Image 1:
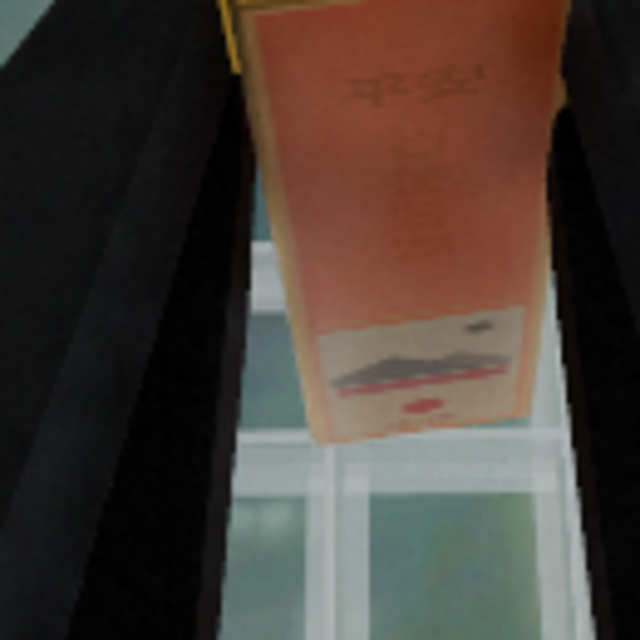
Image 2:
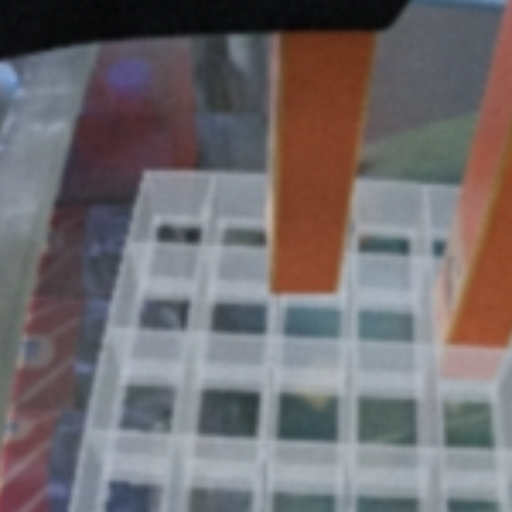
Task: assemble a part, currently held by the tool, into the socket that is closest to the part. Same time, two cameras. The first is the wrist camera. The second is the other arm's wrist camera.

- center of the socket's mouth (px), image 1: (445, 335)
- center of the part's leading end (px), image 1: (414, 351)
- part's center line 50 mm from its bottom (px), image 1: (405, 112)
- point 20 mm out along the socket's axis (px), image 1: (442, 263)
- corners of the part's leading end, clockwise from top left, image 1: (299, 288), (509, 259), (534, 418), (312, 450)
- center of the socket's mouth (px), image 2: (314, 293)
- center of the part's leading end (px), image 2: (300, 254)
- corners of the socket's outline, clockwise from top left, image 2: (280, 251), (352, 255), (351, 339), (273, 335)
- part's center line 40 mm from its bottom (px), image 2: (317, 61)
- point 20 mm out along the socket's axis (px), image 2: (320, 213)
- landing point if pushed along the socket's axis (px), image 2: (299, 281)
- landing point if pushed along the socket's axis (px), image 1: (416, 374)
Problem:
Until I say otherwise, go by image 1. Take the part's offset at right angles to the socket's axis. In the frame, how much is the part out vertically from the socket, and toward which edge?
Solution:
2.8 mm, toward the bottom edge
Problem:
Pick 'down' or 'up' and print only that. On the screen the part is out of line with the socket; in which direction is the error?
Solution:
down
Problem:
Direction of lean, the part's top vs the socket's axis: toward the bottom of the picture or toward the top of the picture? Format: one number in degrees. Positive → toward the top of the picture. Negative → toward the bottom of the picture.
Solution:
1
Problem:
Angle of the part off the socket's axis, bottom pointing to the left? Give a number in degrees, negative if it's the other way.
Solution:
1
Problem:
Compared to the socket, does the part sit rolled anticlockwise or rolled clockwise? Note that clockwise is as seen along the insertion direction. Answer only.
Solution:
anticlockwise
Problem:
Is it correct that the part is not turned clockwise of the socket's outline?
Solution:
Yes
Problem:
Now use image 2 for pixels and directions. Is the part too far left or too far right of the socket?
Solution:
left
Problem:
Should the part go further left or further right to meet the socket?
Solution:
right
